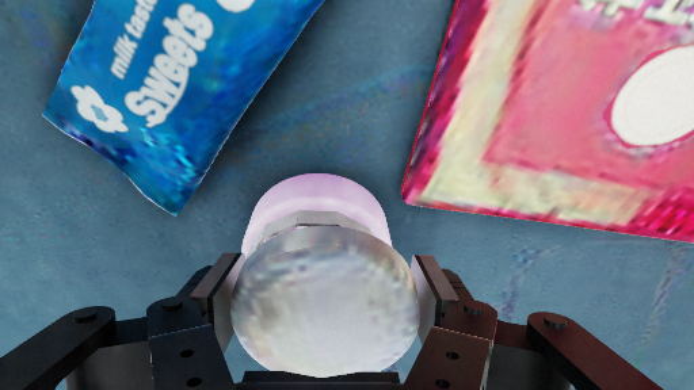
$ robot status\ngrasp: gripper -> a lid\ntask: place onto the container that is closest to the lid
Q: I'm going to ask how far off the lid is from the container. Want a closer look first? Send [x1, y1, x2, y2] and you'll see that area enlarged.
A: [100, 90, 400, 390]
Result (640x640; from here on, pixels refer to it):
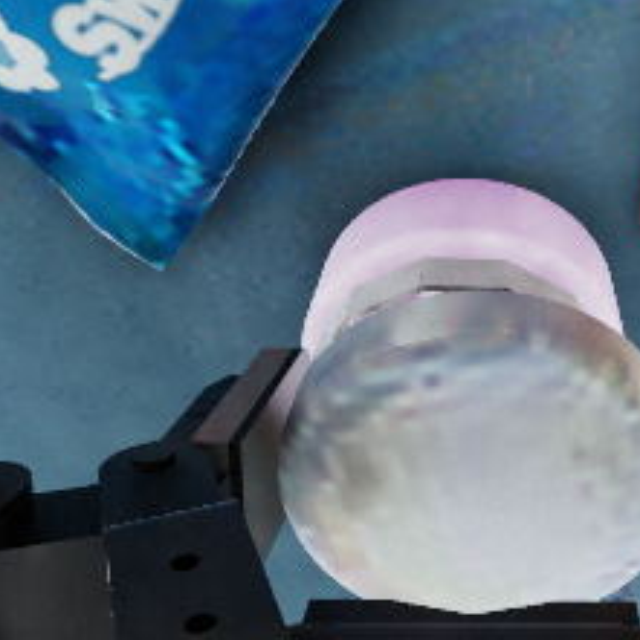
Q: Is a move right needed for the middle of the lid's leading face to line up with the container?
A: No
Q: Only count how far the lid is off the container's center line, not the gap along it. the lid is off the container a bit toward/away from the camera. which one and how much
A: toward, 8.8 mm
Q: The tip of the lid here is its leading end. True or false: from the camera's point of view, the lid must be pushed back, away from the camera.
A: True
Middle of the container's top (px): (460, 404)
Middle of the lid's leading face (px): (483, 448)
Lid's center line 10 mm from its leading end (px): (482, 497)
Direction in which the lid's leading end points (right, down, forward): [-0.02, -0.50, 0.87]
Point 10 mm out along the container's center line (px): (457, 446)
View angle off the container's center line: 44 degrees
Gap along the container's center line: 18.6 mm
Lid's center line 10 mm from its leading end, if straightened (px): (482, 499)
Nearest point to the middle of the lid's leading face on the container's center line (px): (455, 486)
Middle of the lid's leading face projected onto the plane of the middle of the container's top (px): (485, 367)
